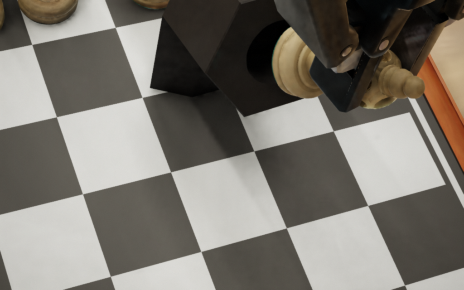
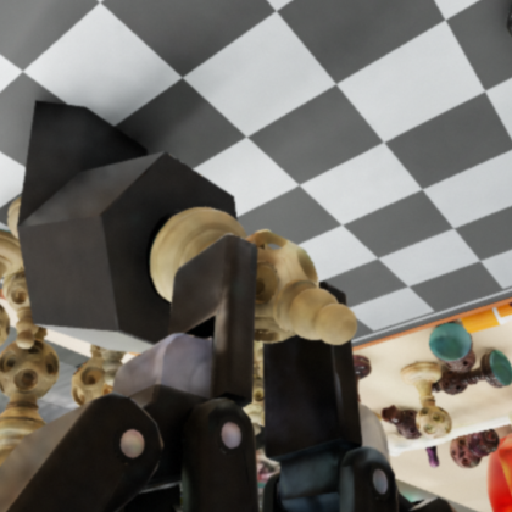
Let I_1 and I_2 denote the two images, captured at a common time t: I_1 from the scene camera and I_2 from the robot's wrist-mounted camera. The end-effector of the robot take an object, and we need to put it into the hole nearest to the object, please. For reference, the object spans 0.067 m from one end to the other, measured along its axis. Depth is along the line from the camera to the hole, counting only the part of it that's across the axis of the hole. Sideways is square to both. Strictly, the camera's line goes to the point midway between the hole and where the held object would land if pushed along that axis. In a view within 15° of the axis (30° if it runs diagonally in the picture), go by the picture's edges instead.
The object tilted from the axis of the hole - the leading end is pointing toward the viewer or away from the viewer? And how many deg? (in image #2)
away, 21°

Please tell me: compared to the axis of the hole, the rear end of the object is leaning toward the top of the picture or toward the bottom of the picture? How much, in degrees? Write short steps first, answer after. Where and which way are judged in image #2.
Leading end at (194, 256)
50 mm back along its center line: (293, 300)
If it were straight, that would be at (353, 248)
The difference has a component of 47.9 px toward the bottom of the picture
At about 4.67 px/mm, that's 47.9 / 4.67 = 10.3 mm
Its rear end leans asin(10.3 / 50) = 12° that way, so its leading end points toward the top of the picture
Final answer: down, 12°

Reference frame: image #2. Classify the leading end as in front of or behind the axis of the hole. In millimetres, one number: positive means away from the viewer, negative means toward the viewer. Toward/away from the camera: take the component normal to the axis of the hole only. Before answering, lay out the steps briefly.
Image #2: leading end at (194, 256), hole at (182, 257)
Image #1: leading end at (298, 59), hole at (279, 52)
Let g be the gap along the axis, d the offset away from image #2's camera, and s the offset downward in image #2
s ≈ -0.3 mm
In image #2 it looks 3.5 mm out along the axis: 0.69 g + 0.73 d = 3.5
In image #1 it looks 3.8 mm across the axis (right is positive): -0.99 d + 0.14 s = 3.8
Solving: g = 9.2 mm, d = -3.9 mm
Final answer: -3.9
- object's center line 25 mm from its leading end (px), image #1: (341, 69)
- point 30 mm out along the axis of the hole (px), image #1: (314, 94)
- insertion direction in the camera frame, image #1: [-0.41, -0.58, 0.71]
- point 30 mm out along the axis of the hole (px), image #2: (261, 253)
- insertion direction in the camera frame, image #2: [-0.68, 0.01, 0.73]
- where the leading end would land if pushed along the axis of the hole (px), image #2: (172, 257)
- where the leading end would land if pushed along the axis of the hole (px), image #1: (287, 47)

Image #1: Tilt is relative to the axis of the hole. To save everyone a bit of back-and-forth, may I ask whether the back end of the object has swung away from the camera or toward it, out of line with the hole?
Toward

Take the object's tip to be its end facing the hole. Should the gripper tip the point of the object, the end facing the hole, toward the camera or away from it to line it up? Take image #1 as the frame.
Toward the camera
